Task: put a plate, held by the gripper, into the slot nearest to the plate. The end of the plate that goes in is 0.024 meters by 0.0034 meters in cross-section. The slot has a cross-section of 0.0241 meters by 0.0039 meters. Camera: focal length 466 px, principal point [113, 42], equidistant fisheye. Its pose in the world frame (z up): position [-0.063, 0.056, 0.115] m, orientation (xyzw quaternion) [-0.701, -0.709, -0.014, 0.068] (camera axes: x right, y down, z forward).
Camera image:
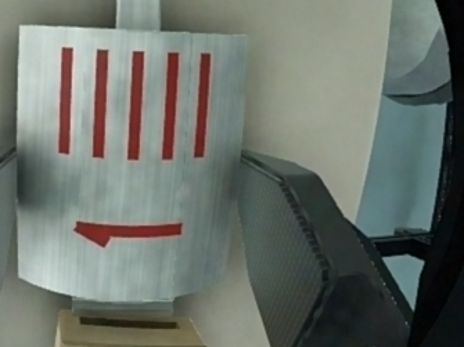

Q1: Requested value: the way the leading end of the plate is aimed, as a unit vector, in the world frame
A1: [0.99, -0.02, -0.11]

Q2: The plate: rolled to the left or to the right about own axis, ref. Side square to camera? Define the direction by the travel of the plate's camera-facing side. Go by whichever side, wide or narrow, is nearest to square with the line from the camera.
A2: right

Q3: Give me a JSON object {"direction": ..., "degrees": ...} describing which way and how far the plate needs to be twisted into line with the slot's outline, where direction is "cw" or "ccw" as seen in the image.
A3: {"direction": "ccw", "degrees": 4.2}

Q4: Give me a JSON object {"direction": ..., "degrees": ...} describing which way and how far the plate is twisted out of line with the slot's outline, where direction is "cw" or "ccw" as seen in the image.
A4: {"direction": "cw", "degrees": 4.2}

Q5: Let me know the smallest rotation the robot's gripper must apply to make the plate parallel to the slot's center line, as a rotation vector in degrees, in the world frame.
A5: [-1, -6, -7]

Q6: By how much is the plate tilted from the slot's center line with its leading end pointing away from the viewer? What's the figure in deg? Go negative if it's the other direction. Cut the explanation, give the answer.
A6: 7.8

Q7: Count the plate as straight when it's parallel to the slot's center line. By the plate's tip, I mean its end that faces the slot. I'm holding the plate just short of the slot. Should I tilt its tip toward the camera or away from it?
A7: Toward the camera.

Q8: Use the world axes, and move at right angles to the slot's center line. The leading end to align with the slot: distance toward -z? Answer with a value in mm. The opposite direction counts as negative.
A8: -0.8

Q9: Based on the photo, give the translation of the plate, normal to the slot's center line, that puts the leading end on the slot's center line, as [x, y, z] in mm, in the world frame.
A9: [0.3, 2.3, 0.8]

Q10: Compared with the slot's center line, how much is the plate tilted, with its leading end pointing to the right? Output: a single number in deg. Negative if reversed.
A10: 5.0

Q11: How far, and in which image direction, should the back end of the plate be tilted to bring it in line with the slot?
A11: 5.0° to the right

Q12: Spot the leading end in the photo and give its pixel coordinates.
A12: [121, 314]

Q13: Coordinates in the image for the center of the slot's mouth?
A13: [130, 323]

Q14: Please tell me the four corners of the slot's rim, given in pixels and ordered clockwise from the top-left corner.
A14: [80, 316], [175, 322], [179, 329], [81, 324]

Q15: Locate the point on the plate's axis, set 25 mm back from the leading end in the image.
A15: [127, 225]

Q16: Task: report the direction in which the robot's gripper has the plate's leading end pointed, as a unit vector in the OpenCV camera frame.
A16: [-0.04, 1.00, 0.03]

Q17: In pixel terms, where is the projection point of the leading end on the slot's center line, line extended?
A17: [131, 316]

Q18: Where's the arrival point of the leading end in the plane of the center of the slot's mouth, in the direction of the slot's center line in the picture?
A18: [120, 321]
